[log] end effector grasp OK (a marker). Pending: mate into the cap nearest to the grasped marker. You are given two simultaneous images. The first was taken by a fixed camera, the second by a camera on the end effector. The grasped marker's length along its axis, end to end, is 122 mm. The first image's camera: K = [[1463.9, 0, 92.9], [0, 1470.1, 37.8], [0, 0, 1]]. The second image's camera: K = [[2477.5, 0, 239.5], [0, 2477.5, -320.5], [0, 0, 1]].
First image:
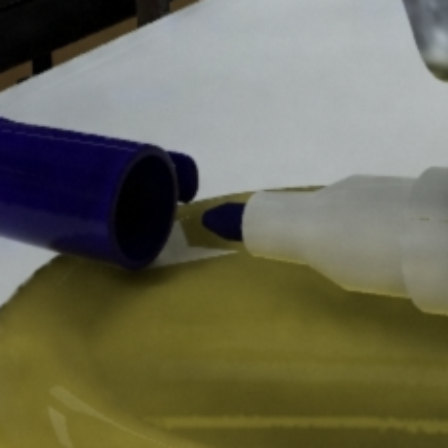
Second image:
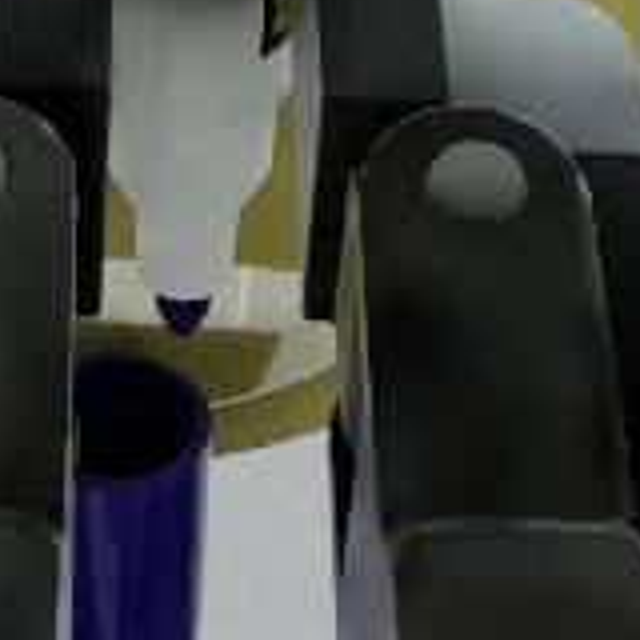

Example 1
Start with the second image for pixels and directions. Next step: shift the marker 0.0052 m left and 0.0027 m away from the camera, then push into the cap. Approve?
Not yet. Tilt the marker's tail end 7° away from the camera, pivoting on its leading end. Then make that move, and push it straight in.
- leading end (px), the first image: [202, 218]
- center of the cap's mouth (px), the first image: [145, 208]
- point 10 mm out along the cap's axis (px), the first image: [214, 222]
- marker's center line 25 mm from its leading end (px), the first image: [401, 236]
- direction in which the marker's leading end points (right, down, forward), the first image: [-0.79, 0.00, 0.61]
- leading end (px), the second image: [182, 332]
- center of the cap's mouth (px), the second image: [115, 418]
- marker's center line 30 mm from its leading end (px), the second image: [192, 44]
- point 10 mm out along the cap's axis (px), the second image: [116, 324]
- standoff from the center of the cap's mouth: 0.0116 m
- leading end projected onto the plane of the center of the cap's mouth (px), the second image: [179, 443]
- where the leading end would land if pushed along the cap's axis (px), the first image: [120, 201]
